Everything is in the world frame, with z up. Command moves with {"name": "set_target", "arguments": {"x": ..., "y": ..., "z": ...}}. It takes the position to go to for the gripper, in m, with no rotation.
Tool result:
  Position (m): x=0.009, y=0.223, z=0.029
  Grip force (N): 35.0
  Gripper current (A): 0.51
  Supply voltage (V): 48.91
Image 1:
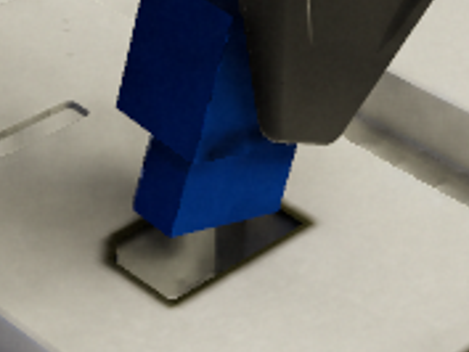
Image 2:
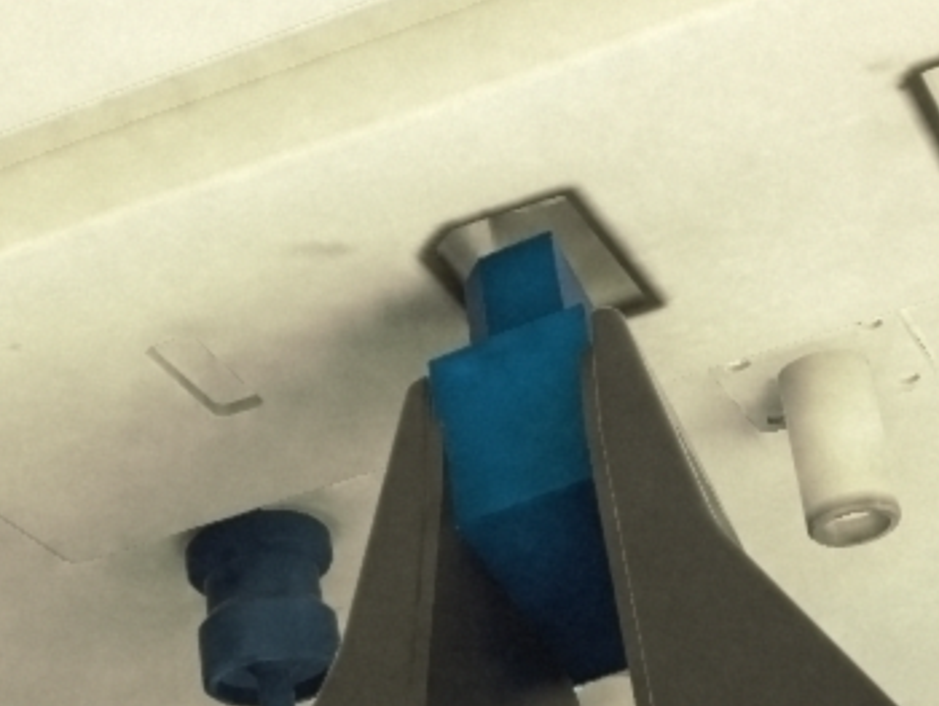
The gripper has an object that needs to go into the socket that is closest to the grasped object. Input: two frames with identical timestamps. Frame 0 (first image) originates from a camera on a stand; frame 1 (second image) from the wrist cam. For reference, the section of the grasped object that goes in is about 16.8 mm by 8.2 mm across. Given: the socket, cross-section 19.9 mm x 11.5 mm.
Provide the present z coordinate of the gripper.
0.029
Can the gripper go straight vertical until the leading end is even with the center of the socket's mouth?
{"name": "set_target", "arguments": {"x": 0.009, "y": 0.223, "z": 0.025}}
